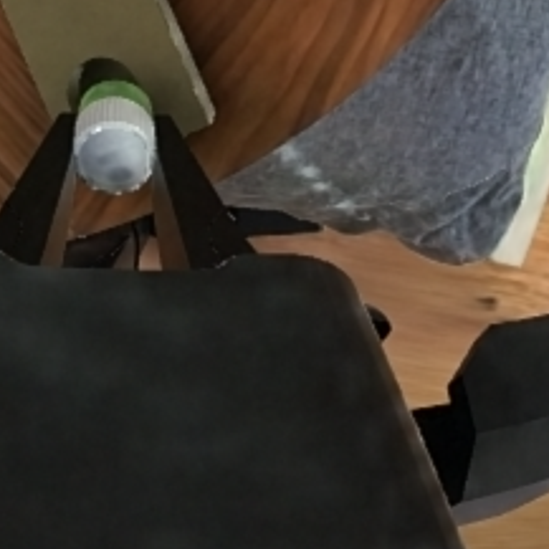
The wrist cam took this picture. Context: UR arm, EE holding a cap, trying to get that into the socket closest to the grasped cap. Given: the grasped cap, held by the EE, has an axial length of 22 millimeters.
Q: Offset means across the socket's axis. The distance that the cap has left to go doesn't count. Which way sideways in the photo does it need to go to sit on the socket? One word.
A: left
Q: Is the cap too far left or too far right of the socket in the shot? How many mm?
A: Right, 6.4 mm
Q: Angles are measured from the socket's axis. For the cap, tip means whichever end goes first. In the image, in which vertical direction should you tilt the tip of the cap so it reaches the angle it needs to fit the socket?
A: Down
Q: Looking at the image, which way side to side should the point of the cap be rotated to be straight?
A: Right
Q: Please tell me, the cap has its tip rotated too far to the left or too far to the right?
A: Too far to the left.
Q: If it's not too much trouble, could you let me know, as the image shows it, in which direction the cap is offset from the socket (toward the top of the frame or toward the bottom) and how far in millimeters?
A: Toward the bottom of the frame, 1.8 mm
